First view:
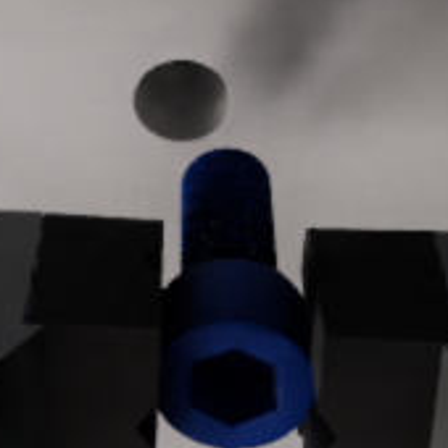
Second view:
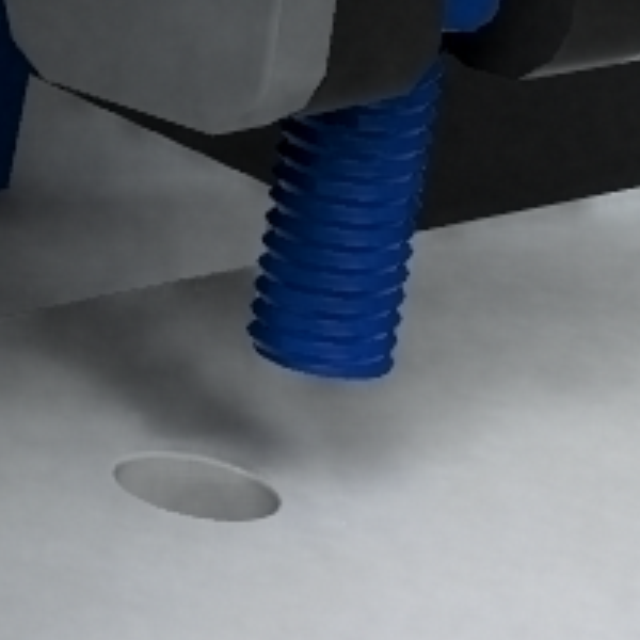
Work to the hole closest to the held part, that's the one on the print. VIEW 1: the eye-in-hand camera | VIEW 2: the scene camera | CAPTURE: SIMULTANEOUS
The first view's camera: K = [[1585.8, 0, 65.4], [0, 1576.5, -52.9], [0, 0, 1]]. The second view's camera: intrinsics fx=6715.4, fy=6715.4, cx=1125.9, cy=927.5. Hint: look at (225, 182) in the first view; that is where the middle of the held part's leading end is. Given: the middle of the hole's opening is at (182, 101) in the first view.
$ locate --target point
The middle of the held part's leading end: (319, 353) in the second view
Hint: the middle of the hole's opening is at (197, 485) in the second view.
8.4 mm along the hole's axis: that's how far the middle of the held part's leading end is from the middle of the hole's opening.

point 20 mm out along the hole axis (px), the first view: (180, 230)
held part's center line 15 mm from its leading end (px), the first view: (229, 281)
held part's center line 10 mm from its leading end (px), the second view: (348, 178)
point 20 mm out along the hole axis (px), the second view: (266, 141)
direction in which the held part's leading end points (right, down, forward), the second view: [-0.20, 0.91, 0.36]
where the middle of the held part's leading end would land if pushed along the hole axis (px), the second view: (289, 494)
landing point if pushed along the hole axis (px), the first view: (224, 131)

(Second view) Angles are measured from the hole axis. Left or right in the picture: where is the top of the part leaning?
Left

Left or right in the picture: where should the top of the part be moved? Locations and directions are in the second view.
Right

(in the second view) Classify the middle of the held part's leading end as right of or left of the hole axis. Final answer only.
right

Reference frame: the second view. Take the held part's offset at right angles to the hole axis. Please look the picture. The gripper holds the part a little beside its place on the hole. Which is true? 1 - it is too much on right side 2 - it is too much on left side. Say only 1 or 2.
1

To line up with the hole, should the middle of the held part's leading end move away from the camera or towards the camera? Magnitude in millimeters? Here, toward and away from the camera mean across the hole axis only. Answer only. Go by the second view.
1.5 mm towards

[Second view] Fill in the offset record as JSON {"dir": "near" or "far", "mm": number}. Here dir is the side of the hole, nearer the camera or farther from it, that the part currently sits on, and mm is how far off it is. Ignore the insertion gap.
{"dir": "far", "mm": 1.5}
